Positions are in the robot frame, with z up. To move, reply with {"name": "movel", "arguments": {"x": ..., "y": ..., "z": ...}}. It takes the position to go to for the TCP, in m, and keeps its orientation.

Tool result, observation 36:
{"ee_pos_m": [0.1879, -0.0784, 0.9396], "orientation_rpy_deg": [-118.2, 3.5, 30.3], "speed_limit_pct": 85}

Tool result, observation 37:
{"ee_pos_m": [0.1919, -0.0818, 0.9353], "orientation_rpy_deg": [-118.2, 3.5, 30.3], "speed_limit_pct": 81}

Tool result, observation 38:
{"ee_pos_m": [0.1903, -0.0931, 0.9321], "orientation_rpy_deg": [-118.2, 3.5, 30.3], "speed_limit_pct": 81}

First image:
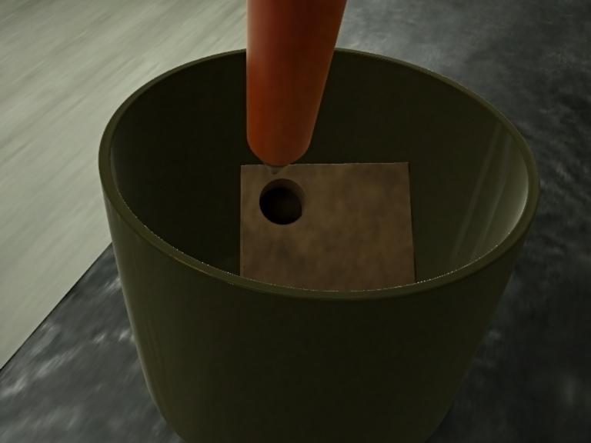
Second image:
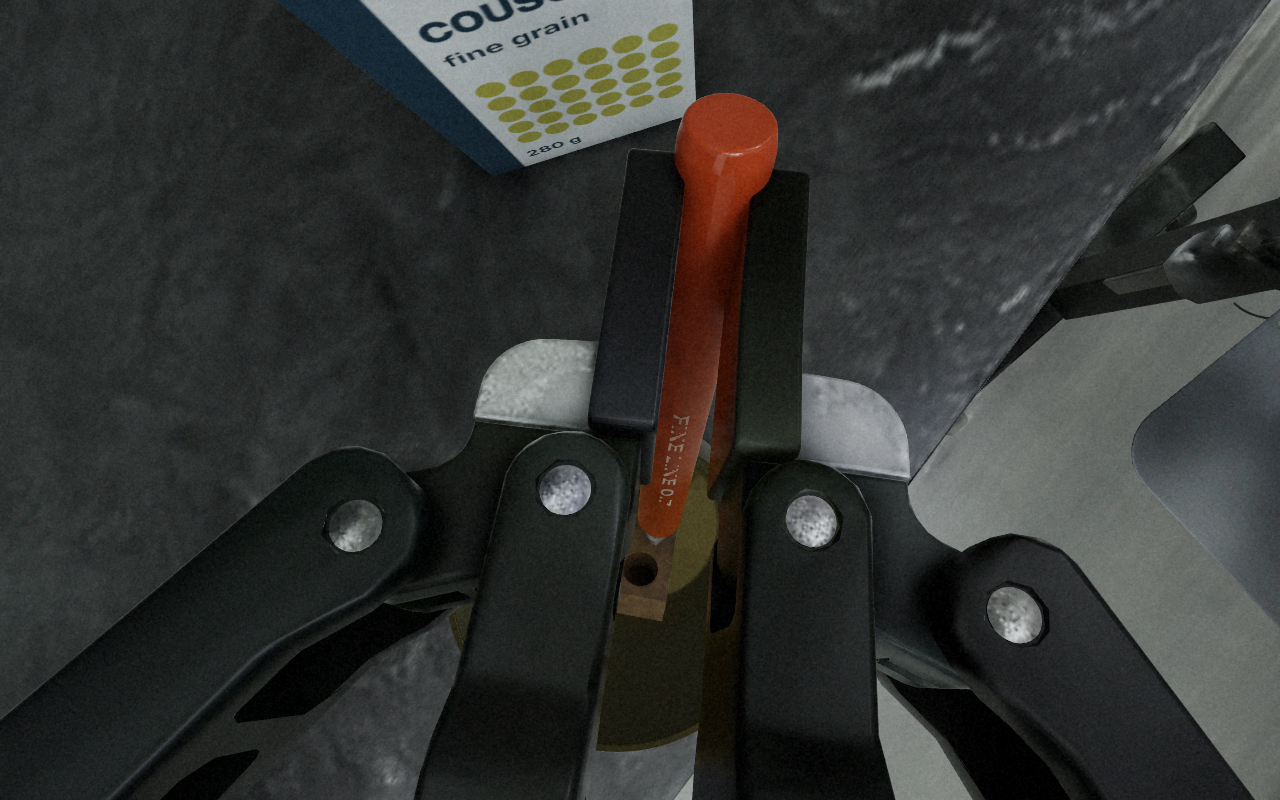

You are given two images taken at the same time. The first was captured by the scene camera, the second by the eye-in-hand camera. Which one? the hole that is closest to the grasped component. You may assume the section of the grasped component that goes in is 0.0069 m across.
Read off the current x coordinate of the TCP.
0.1903 m

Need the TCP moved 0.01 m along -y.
{"name": "movel", "arguments": {"x": 0.1903, "y": -0.1031, "z": 0.9321}}
